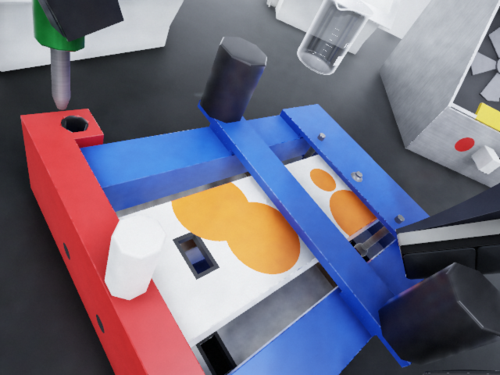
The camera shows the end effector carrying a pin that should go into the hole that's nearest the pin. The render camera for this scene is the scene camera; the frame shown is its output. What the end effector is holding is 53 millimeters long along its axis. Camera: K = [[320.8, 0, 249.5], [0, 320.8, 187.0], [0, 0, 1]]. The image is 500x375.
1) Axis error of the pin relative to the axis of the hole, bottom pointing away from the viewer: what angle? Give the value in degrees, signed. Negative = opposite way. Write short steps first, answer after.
Bottom at (61, 108)
20 mm back along its center line: (60, 56)
If it were straight, that would be at (60, 62)
The difference has a component of 7.9 px away from the viewer
At about 1.63 px/mm, that's 7.9 / 1.63 = 4.8 mm
Its upper end leans asin(4.8 / 20) = 14° that way, so its bottom points toward the viewer
So: -14
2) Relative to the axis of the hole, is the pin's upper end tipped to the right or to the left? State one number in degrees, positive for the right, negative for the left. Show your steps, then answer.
Bottom at (61, 108)
20 mm back along its center line: (60, 56)
If it were straight, that would be at (60, 62)
The difference has a component of 0.0 px to the right
At about 3.37 px/mm, that's 0.0 / 3.37 = 0.0 mm
Its upper end leans asin(0.0 / 20) = 0° that way
So: 0
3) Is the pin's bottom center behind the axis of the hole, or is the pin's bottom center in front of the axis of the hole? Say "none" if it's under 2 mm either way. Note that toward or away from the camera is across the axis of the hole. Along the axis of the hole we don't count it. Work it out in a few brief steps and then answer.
Bottom at (61, 108), hole at (75, 123)
Gap along the axis ≈ 2.6 mm
Pushed straight in, it lands at (61, 113)
Its miss has a component of 8.7 px away from the viewer
Scale that way ≈ 1.7 px/mm
Offset = 8.7 / 1.7 = 5.1 mm
So: behind
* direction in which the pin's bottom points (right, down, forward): [-0.29, 0.79, 0.54]
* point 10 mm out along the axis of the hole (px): (75, 103)
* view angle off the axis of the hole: 48 degrees
